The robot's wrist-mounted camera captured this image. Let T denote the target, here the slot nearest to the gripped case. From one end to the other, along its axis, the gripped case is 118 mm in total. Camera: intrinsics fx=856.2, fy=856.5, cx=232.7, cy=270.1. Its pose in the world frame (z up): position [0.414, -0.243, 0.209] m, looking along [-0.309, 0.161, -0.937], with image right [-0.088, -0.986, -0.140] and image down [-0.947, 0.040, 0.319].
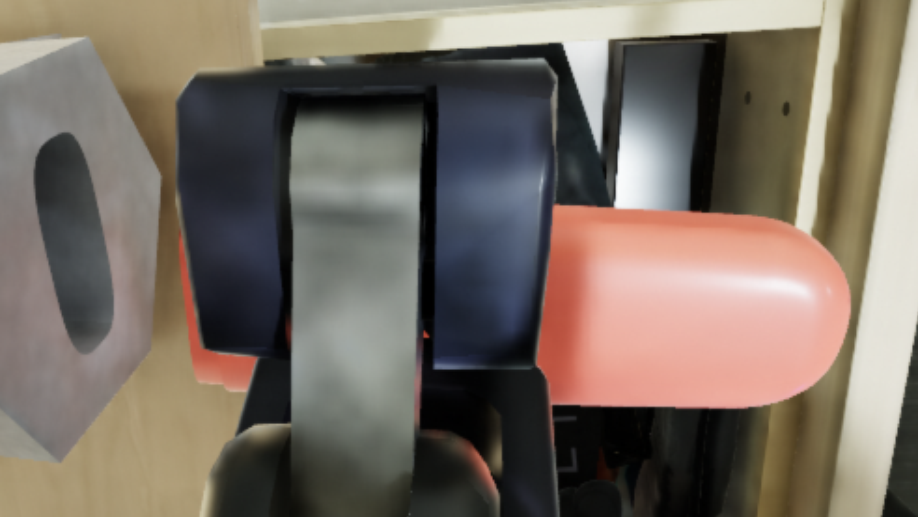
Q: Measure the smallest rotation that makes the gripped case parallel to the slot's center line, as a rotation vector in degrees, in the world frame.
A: [-6, 0, 2]
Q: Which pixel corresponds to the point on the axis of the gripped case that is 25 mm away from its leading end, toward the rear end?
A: [315, 298]
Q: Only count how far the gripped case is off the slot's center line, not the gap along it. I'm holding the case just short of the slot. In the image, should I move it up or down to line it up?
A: up
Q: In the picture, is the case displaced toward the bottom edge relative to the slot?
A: Yes
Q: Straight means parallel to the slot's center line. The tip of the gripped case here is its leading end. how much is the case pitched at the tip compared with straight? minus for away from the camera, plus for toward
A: +6°
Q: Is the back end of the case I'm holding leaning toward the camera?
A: No.
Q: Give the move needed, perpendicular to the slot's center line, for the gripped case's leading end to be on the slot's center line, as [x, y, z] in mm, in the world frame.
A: [16.0, 3.9, 18.3]
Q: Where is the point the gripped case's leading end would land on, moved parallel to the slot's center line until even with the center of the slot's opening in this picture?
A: [131, 291]
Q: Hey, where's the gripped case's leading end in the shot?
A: [197, 294]
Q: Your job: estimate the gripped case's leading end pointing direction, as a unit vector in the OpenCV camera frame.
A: [-0.97, -0.03, 0.25]
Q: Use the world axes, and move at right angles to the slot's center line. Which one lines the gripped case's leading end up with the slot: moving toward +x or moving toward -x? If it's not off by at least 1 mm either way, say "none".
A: +x
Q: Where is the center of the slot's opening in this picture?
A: [77, 246]
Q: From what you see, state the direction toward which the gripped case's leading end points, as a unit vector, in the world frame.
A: [0.04, 0.99, -0.10]
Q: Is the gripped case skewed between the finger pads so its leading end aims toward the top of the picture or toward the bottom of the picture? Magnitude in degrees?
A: 0 deg
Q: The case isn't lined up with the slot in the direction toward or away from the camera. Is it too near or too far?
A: Too far
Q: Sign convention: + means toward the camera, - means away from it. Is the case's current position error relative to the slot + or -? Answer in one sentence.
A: The error is -.
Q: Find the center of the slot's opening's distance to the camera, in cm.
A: 16.7 cm
